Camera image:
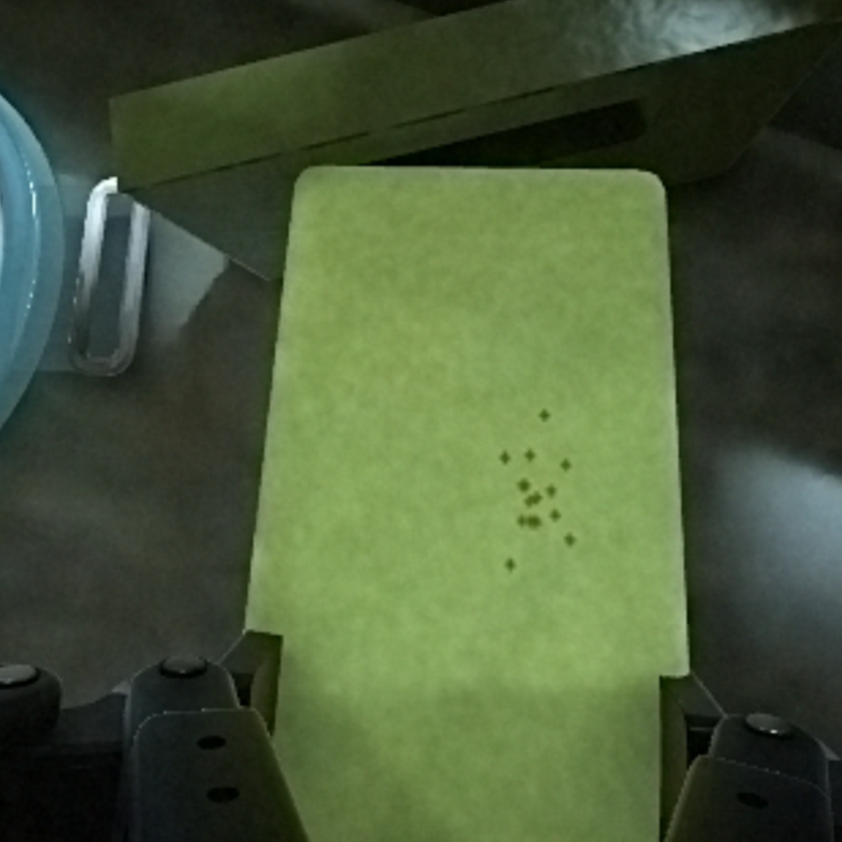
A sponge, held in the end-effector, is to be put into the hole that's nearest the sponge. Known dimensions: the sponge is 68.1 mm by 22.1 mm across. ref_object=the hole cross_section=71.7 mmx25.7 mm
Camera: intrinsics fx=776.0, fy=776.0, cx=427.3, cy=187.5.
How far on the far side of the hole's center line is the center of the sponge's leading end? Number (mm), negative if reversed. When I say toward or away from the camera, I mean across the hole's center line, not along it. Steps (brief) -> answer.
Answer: Leading end at (477, 180), hole at (488, 156)
Gap along the axis ≈ 8.5 mm
Pushed straight in, it lands at (467, 140)
Its miss has a component of 20.1 px toward the camera
Scale that way ≈ 1.66 px/mm
Offset = 20.1 / 1.66 = 12.1 mm
Answer: -12.1
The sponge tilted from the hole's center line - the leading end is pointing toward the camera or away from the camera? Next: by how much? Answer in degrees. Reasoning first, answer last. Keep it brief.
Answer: If it were straight, the sponge would be seen about 73° from end-on
It's seen about 71° from end-on
Its rear end leans 73 - 71 = 2° toward the camera, so its leading end points away from the camera
Answer: 2° away
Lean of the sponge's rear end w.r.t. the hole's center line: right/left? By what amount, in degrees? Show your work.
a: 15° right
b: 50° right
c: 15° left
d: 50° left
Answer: Leading end at (477, 180)
50 mm back along its center line: (468, 453)
If it were straight, that would be at (543, 446)
The difference has a component of 74.1 px left
At about 5.76 px/mm, that's 74.1 / 5.76 = 12.9 mm
Its rear end leans asin(12.9 / 50) = 15° that way, so its leading end points right
Answer: c
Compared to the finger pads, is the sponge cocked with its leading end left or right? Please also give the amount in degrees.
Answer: 1° left
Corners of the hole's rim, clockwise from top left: (310, 176), (667, 91), (645, 137), (337, 211)
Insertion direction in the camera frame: [-0.21, -0.93, 0.31]
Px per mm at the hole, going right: 4.7
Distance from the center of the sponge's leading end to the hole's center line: 12.6 mm
